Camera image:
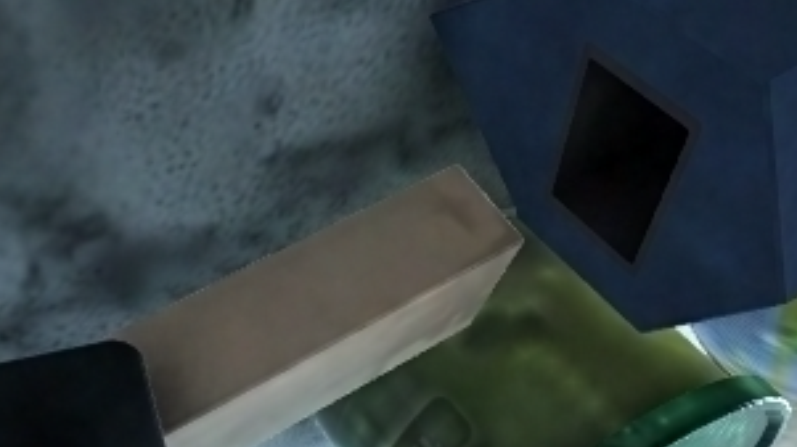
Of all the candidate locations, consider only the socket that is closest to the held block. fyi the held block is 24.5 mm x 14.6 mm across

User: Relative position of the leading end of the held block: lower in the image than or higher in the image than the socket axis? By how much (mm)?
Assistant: Lower, 0.4 mm
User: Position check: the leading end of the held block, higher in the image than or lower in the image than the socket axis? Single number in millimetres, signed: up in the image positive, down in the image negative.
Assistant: -0.4
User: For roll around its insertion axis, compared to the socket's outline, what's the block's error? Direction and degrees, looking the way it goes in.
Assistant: Clockwise 11°
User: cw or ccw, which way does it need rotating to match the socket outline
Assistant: ccw
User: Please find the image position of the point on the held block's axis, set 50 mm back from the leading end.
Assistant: [164, 407]
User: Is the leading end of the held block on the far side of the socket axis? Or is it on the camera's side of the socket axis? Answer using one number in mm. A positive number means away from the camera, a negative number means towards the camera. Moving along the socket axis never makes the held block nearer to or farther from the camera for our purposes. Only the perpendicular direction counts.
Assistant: 5.6
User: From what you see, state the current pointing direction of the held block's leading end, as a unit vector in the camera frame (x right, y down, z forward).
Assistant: [0.86, -0.43, 0.28]
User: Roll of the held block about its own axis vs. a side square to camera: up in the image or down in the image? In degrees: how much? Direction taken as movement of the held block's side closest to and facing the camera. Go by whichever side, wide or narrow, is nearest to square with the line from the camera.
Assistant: Up, 20°
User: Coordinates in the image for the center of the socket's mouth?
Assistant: [612, 166]
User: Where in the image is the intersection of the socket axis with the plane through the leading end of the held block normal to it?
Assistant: [480, 237]
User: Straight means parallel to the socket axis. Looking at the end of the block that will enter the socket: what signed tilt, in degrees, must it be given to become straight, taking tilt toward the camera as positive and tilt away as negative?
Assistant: 5°
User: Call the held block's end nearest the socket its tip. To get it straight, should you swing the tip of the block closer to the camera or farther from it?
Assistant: closer
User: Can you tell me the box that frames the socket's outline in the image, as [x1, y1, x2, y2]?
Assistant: [551, 56, 690, 265]
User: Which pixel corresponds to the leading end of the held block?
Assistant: [464, 248]
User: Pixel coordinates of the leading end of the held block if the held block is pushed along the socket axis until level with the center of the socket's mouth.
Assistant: [591, 180]
